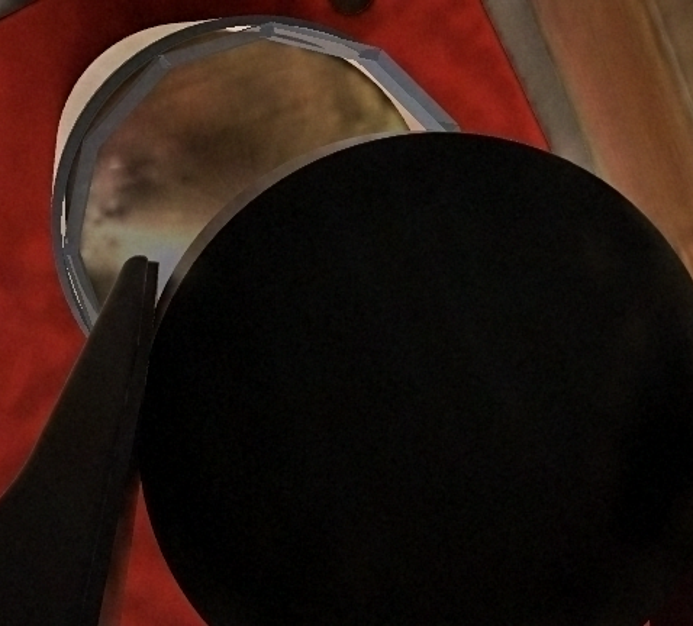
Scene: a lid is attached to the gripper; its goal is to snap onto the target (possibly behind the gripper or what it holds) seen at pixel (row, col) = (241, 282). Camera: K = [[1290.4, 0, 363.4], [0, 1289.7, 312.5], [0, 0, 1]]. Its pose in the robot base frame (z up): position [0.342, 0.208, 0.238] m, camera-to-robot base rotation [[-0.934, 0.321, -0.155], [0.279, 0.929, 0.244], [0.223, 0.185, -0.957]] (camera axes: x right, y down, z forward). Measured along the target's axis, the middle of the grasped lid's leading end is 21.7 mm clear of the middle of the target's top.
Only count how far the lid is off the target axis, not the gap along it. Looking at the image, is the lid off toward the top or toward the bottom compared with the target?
It's off toward the bottom of the image.

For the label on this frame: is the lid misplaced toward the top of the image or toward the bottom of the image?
Bottom

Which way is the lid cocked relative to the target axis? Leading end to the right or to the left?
Right

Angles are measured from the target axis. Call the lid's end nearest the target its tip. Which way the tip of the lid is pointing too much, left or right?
It points too much to the right.

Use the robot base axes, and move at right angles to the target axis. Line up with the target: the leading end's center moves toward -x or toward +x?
+x

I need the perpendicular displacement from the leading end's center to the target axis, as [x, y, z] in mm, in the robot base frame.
[4.7, -14.6, 0.0]

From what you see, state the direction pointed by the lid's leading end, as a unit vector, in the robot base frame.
[-0.03, 0.07, -1.00]

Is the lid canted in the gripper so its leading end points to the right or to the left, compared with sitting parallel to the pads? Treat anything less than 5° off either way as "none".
none

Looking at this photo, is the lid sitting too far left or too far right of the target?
It's sitting too far right.

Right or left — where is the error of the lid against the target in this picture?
Right

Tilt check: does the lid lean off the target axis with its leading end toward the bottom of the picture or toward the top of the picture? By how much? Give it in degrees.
3° down

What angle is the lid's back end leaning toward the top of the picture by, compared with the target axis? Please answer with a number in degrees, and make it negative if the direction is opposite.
3
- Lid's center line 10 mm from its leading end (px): x=439, y=429
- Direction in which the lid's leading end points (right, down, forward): [-0.17, -0.13, 0.98]
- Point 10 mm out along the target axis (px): x=299, y=254
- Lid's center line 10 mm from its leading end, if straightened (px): x=445, y=435
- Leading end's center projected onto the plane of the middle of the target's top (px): x=363, y=355
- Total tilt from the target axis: 4°
